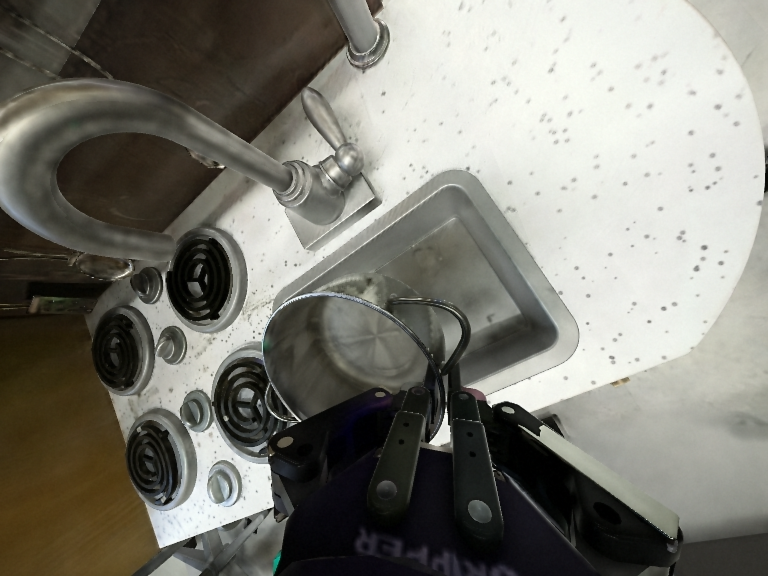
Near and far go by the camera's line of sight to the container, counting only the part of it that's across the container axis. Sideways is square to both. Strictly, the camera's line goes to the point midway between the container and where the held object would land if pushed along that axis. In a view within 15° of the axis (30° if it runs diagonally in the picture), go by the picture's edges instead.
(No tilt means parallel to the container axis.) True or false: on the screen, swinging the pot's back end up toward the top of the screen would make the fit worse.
False

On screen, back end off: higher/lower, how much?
Lower, 18°

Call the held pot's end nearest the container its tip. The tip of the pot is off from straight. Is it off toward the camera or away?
toward

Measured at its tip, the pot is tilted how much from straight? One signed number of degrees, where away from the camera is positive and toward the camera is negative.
-11°

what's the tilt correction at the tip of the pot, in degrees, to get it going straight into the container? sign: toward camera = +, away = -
-11°

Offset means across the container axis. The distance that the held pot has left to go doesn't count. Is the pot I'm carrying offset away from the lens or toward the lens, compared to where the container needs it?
It's offset away from the lens.

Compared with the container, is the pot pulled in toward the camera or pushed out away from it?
Pushed out

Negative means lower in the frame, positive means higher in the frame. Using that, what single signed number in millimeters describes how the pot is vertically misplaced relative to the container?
-5.1 mm

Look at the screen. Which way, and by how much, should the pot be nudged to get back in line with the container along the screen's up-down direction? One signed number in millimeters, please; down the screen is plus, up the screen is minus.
-5.1 mm

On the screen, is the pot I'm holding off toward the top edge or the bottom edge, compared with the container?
bottom
